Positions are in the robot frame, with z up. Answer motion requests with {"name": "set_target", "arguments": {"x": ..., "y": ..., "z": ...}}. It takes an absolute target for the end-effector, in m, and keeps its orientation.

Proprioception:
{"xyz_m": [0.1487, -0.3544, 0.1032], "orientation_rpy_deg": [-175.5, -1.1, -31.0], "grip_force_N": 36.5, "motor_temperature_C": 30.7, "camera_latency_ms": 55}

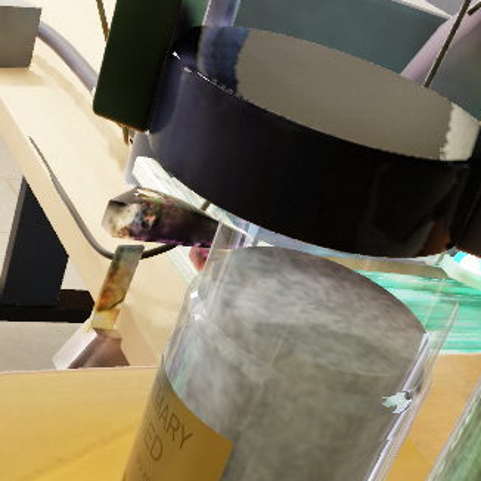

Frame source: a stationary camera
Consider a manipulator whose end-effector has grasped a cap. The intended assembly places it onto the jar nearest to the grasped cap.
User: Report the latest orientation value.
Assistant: [-175.5, -1.1, -31.0]
